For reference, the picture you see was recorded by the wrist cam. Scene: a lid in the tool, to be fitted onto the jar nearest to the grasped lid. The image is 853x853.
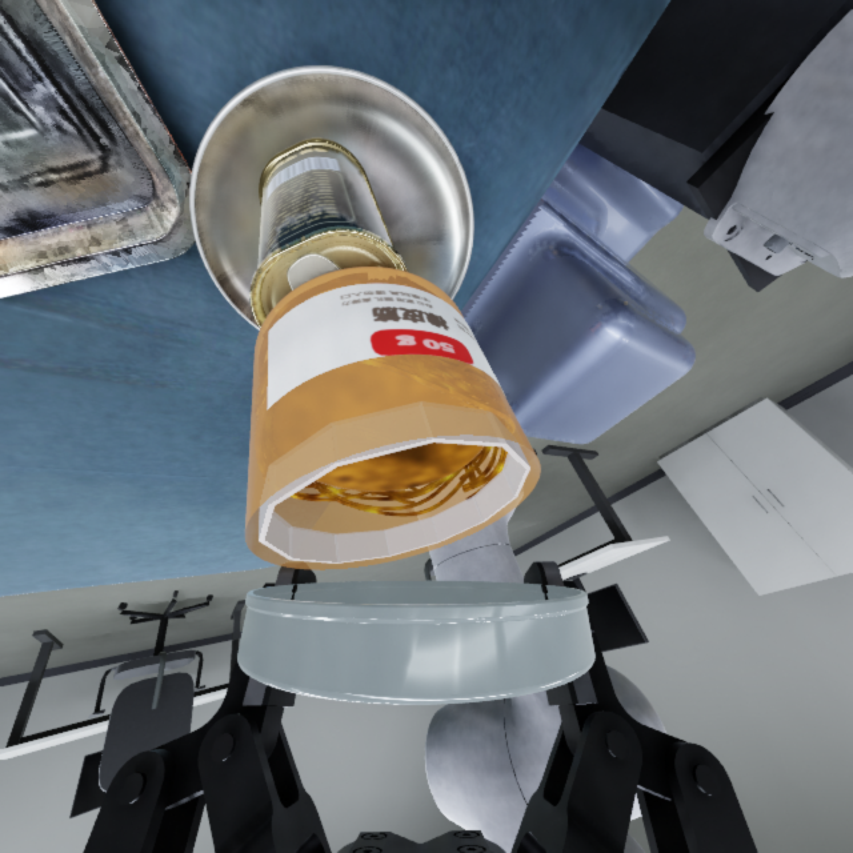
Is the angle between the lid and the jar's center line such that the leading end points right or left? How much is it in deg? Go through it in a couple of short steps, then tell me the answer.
Leading end at x=418, y=587
10 mm back along its center line: x=418, y=629
If it were straight, that would be at x=427, y=628
The difference has a component of 9.7 px left
At about 3.86 px/mm, that's 9.7 / 3.86 = 2.5 mm
Its tail end leans asin(2.5 / 10) = 14° that way, so its leading end points right
=> 14° right
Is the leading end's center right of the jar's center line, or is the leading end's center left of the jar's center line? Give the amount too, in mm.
0.6 mm left
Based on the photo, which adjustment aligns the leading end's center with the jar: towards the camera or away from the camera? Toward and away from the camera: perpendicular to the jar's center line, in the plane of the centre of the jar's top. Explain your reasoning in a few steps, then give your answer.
Leading end at x=418, y=587, jar at x=404, y=516
Gap along the axis ≈ 18.7 mm
Pushed straight on, it lands at x=404, y=523
Its miss has a component of 6.7 px away from the camera
Scale that way ≈ 1.16 px/mm
Offset = 6.7 / 1.16 = 5.8 mm
=> towards
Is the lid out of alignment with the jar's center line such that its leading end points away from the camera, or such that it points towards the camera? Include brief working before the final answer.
If it were straight, the lid would be seen about 81° from end-on
It's seen about 93° from end-on
Its tail end leans 93 - 81 = 12° away from the camera, so its leading end points towards the camera
=> towards
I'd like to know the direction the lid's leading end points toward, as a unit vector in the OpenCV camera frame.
[0.00, -0.92, 0.39]
